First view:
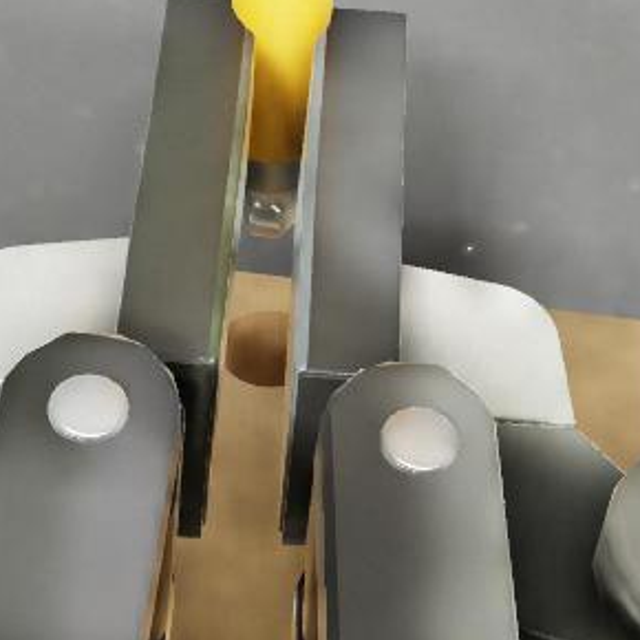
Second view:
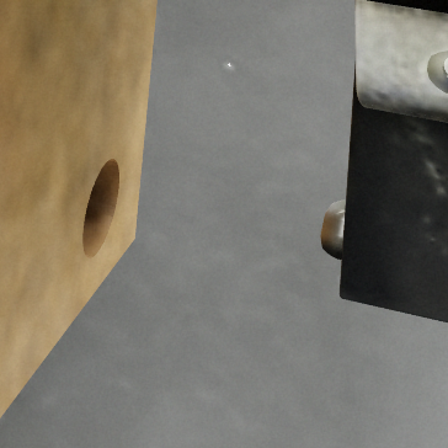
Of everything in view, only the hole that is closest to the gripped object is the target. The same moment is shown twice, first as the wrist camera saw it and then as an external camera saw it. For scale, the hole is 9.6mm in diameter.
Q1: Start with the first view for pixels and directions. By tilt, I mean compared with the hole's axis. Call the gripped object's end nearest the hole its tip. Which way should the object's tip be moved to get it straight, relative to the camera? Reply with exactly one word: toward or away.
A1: toward
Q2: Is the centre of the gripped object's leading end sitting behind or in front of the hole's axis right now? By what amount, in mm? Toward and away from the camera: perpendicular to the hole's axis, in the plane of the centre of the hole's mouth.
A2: In front, 3.9 mm
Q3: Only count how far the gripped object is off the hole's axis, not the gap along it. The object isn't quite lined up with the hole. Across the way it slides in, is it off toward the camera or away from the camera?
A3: toward
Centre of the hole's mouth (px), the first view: (269, 348)
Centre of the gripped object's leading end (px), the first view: (267, 221)
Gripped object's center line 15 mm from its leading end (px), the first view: (275, 100)
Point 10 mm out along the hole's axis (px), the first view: (273, 277)
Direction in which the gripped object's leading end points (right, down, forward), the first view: [-0.11, 0.67, 0.74]
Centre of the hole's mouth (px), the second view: (101, 208)
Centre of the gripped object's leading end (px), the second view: (326, 225)
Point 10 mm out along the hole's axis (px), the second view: (202, 234)
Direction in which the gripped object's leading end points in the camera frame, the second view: [-0.94, -0.22, 0.25]
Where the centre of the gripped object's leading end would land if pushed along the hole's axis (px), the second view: (105, 170)
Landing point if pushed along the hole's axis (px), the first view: (260, 379)
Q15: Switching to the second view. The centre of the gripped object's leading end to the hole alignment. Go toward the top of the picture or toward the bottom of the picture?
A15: Down
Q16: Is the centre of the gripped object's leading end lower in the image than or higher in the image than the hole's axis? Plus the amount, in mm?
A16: Higher, 3.5 mm
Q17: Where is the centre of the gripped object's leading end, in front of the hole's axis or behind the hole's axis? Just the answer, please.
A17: In front
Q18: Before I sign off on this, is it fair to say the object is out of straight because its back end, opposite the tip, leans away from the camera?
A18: No
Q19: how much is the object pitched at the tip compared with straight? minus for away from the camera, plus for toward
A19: -2°
